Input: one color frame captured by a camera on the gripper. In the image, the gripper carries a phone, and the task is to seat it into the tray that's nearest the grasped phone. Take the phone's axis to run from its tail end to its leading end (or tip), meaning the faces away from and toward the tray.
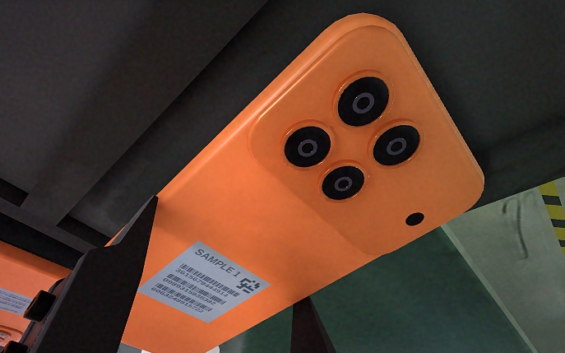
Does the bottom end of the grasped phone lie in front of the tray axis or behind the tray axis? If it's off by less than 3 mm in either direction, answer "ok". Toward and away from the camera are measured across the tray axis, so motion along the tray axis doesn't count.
behind

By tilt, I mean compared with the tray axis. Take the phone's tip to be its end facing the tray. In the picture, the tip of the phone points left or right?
left

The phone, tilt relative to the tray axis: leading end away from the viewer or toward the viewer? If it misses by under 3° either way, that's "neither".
away

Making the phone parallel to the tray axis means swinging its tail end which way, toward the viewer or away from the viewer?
away

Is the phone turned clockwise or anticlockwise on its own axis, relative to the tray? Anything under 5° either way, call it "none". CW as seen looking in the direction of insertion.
none
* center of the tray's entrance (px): (258, 184)
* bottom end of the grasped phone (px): (237, 245)
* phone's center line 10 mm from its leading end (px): (237, 265)
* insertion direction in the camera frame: [0.09, -0.72, 0.69]
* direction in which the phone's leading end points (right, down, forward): [-0.05, -0.62, 0.78]
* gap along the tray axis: 25.1 mm
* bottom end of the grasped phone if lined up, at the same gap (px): (253, 231)
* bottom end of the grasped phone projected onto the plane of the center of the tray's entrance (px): (243, 199)
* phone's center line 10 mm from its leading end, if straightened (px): (234, 267)
